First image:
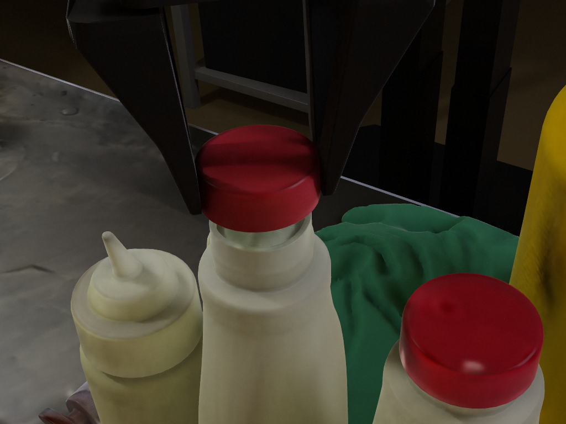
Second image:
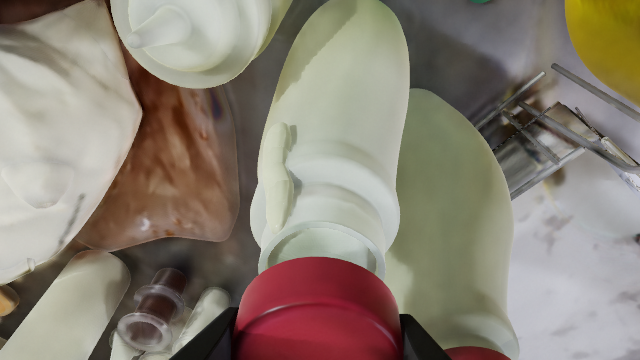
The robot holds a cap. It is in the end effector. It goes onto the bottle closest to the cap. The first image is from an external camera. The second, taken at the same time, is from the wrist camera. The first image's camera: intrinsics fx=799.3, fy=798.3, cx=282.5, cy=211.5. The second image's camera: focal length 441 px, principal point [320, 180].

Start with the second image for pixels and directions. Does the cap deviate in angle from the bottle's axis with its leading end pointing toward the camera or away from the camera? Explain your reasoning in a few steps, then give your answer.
Leading end at [318, 318]
10 mm back along its center line: [316, 353]
If it were straight, that would be at [316, 354]
The difference has a component of 1.1 px toward the camera
At about 2.95 px/mm, that's 1.1 / 2.95 = 0.4 mm
Its back end leans asin(0.4 / 10) = 2° that way, so its leading end points away from the camera
=> away
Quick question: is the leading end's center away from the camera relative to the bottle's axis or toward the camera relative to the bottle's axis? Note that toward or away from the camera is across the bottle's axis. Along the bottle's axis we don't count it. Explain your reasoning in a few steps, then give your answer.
The second image: leading end at [318, 318], bottle at [319, 272]
The first image: leading end at [259, 192], bottle at [258, 215]
Let g be the gap along the axis, d the offset away from the second image's camera, and s the offset to the right in the second image
s ≈ 0.5 mm
In the second image it looks 10.8 mm out along the axis: 0.68 g + 0.73 d = 10.8
In the first image it looks 6.8 mm out along the axis: 0.75 g - 0.65 d + 0.05 s = 6.8
Solving: g = 12.1 mm, d = 3.5 mm
=> away
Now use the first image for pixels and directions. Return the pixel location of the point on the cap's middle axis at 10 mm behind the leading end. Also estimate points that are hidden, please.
[256, 166]
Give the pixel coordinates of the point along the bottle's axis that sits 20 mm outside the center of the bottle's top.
[254, 165]
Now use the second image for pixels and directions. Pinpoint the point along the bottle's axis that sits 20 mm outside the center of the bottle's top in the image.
[315, 335]
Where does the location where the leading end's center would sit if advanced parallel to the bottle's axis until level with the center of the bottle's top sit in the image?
[320, 282]
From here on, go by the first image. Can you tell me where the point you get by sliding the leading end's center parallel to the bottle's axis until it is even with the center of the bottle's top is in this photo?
[261, 222]
